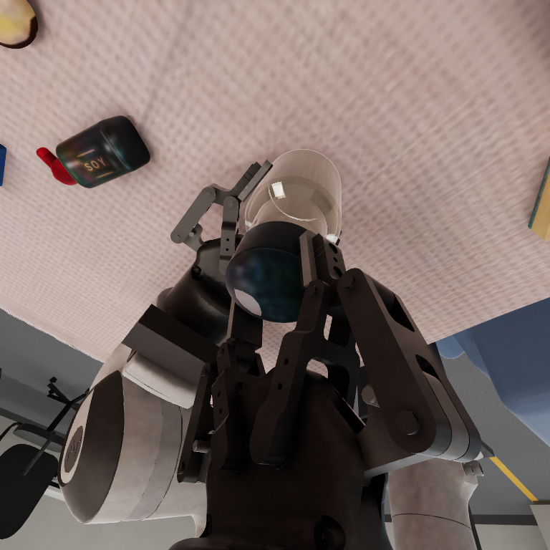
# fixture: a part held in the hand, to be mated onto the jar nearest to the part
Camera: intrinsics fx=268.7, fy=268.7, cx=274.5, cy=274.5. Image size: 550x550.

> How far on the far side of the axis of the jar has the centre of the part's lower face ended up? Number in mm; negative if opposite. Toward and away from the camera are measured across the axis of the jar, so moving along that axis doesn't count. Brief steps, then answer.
Leading end at (281, 261), jar at (284, 249)
Gap along the axis ≈ 10.7 mm
Pushed straight on, it lands at (284, 252)
Its miss has a component of 2.9 px farther from the camera
Scale that way ≈ 1.19 px/mm
Offset = 2.9 / 1.19 = 2.4 mm
Answer: +2.4
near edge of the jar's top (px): (294, 213)
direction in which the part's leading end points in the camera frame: [0.19, -0.63, 0.75]
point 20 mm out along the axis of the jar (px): (279, 266)
